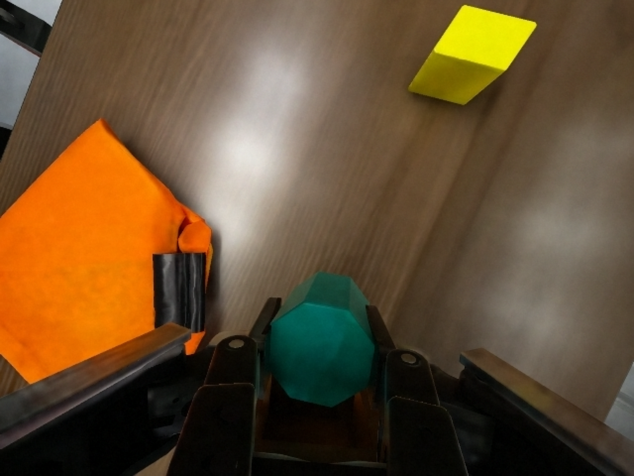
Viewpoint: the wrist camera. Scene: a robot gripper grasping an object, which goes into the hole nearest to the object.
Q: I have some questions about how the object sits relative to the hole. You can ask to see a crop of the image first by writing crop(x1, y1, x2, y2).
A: crop(140, 176, 440, 476)
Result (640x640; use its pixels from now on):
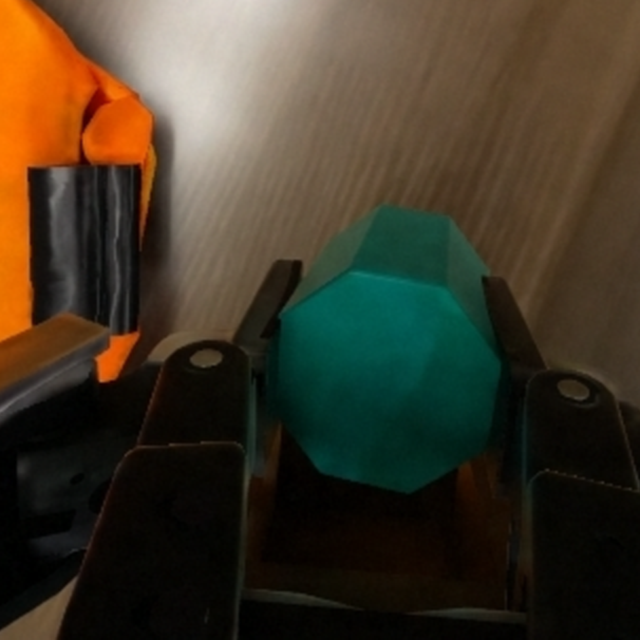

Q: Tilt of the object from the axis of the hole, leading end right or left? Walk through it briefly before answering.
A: Leading end at (379,412)
30 mm back along its center line: (402,273)
If it were straight, that would be at (393,266)
The difference has a component of 9.1 px right
At about 5.08 px/mm, that's 9.1 / 5.08 = 1.8 mm
Its back end leans asin(1.8 / 30) = 3° that way, so its leading end points left
Final answer: left

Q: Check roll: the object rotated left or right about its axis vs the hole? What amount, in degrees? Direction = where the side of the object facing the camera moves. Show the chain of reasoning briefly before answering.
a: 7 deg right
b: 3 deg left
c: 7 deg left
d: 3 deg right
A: Across its leading end, its midline runs from (335,402) to (425,422)
Matched to the hole, that would run from (334,406) to (425,419)
So it's rolled about 7° left
Final answer: c

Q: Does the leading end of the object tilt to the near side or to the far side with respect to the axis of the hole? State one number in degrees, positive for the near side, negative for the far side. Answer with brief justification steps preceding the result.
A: Leading end at (379,412)
30 mm back along its center line: (402,273)
If it were straight, that would be at (393,266)
The difference has a component of 5.1 px to the near side
At about 1.37 px/mm, that's 5.1 / 1.37 = 3.7 mm
Its back end leans asin(3.7 / 30) = 7° that way, so its leading end points to the far side
Final answer: -7

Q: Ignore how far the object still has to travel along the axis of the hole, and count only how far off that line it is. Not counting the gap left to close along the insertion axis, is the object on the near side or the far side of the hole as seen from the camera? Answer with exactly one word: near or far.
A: far

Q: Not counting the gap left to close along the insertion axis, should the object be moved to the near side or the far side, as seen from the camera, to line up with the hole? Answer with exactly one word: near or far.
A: near

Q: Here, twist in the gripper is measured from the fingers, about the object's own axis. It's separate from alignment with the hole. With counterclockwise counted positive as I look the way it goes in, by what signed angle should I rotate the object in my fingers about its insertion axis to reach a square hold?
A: 6°

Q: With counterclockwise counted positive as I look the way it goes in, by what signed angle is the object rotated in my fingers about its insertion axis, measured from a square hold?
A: -6°
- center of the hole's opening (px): (370,481)
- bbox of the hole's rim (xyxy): [234, 412, 500, 584]
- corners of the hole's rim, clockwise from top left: (283,412), (461,428), (500,584), (234,559)
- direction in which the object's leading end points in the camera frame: [-0.14, 0.98, 0.16]
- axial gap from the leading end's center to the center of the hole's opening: 11.2 mm
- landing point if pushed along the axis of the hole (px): (374,466)
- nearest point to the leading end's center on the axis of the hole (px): (375,425)
